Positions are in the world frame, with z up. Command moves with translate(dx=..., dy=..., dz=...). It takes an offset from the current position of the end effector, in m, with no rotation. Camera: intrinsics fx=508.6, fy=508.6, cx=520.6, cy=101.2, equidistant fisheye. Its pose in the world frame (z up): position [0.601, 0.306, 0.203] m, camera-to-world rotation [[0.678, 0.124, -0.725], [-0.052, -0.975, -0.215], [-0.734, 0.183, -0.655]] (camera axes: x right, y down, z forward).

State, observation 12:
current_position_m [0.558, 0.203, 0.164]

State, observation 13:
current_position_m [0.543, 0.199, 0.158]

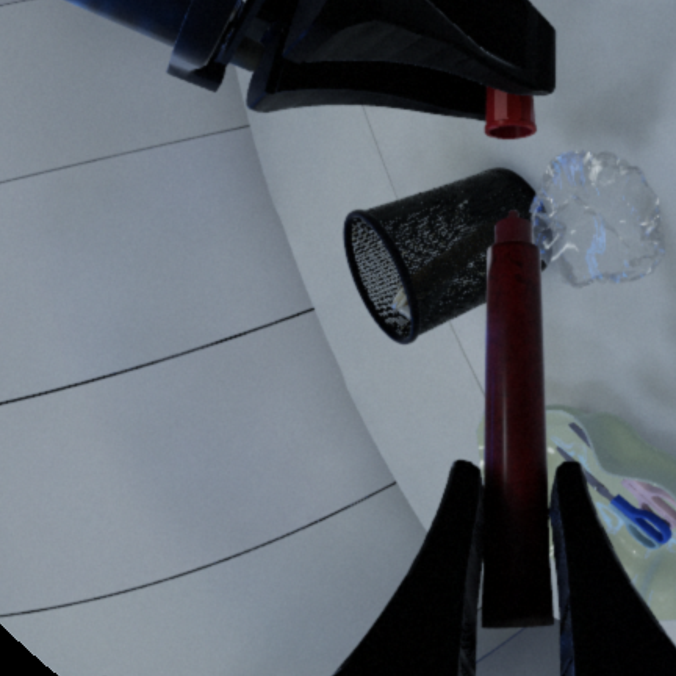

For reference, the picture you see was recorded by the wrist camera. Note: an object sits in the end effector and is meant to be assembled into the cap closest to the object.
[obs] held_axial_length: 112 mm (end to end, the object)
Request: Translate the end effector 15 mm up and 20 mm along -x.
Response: translate(dx=-0.020, dy=0.000, dz=0.015)
